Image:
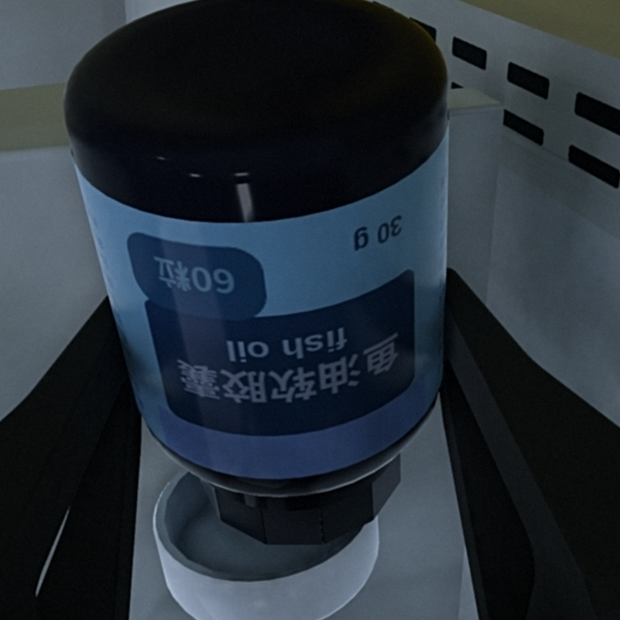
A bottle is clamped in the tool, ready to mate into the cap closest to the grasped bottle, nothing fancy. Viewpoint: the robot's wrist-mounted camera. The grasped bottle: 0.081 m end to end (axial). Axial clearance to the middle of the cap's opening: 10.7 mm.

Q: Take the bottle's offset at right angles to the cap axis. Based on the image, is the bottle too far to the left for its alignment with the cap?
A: No
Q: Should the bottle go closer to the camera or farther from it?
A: Farther
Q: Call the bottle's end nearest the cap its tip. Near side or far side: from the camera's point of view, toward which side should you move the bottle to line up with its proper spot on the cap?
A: Far side
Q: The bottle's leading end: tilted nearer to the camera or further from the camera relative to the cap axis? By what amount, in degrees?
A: Further, 10.7°
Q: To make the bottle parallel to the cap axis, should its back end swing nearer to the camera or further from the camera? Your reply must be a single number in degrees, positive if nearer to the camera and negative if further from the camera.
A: -10.7
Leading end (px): [302, 462]
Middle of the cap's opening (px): [264, 500]
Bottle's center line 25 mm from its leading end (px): [290, 363]
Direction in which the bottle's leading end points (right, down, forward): [0.05, 0.79, 0.61]
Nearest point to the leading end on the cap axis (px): [258, 455]
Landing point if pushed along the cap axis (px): [307, 507]
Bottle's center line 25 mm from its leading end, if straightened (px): [288, 347]
